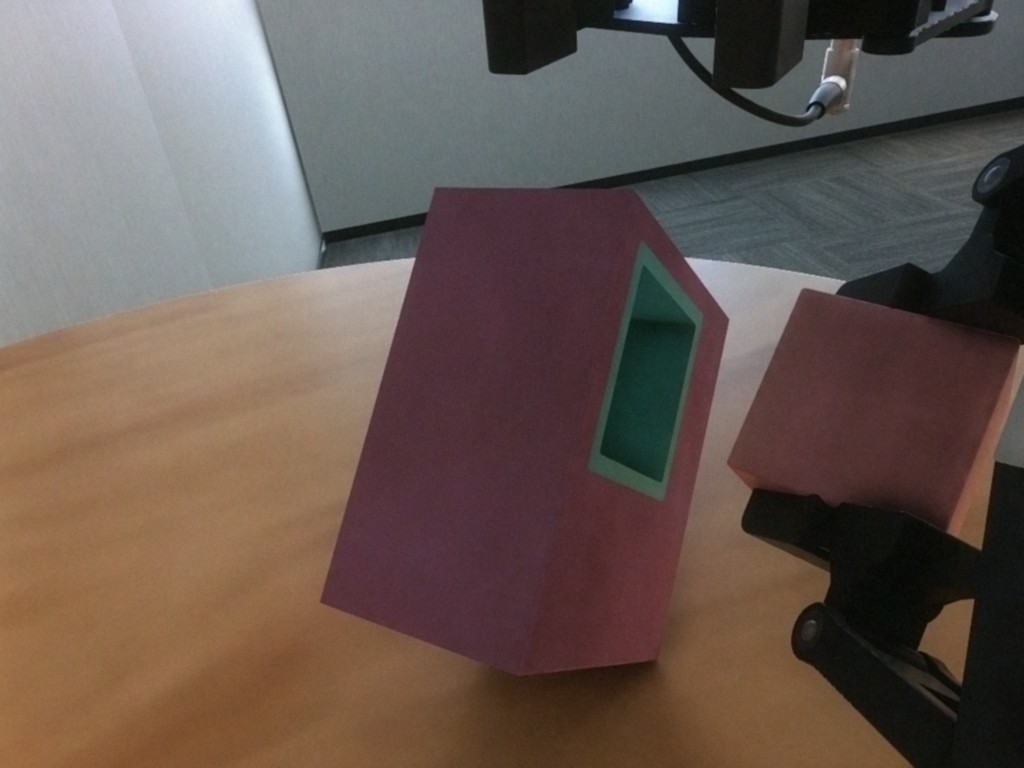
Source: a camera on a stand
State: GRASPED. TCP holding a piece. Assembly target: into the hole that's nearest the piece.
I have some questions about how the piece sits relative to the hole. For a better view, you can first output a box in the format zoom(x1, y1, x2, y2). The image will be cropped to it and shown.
zoom(390, 10, 1000, 620)
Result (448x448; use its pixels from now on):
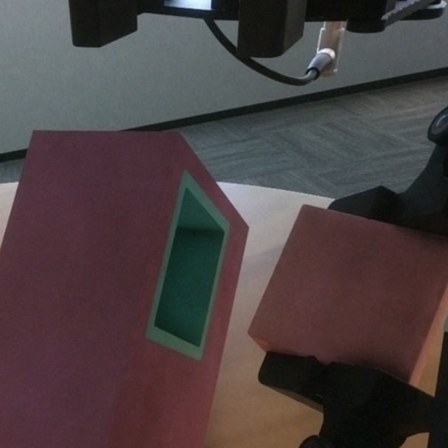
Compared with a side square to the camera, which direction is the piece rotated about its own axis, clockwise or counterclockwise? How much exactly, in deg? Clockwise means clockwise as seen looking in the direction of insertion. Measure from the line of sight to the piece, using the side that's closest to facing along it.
14 degrees clockwise
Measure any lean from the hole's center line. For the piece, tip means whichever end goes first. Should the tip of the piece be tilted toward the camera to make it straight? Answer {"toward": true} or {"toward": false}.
{"toward": true}
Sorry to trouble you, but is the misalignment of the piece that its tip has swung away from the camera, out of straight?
Yes
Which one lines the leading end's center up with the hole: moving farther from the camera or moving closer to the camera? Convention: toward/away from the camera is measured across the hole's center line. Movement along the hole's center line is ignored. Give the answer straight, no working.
closer
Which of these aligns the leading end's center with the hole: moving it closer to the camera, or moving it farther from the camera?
closer
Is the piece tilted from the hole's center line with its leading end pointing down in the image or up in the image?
up
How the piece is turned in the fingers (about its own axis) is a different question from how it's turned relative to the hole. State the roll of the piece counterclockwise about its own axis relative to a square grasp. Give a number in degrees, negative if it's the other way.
0
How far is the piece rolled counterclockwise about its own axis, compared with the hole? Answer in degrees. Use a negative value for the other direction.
-4
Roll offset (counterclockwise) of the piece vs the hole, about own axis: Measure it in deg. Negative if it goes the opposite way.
-4
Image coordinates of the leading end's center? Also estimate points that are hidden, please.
(287, 289)
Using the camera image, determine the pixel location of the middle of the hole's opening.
(193, 273)
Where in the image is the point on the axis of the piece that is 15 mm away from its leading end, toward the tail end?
(355, 311)
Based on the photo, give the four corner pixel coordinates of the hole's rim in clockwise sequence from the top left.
(185, 186), (225, 231), (199, 348), (153, 325)
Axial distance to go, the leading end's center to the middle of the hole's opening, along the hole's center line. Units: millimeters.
22.0 mm
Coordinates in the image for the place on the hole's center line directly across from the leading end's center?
(285, 286)
